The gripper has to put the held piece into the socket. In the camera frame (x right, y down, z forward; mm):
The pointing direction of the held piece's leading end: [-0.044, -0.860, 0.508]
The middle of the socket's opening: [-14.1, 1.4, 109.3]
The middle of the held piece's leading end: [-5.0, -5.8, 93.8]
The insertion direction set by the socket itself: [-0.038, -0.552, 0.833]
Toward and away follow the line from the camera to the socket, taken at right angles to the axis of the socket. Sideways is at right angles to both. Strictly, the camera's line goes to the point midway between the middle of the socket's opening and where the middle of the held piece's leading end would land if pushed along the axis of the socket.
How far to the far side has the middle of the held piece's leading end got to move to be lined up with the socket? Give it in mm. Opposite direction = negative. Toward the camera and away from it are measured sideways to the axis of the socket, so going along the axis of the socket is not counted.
+15.5
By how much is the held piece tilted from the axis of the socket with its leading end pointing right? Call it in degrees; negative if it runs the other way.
-3.4
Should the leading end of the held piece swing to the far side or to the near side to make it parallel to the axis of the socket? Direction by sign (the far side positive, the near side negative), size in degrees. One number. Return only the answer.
+25.6
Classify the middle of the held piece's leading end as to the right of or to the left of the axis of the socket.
Right
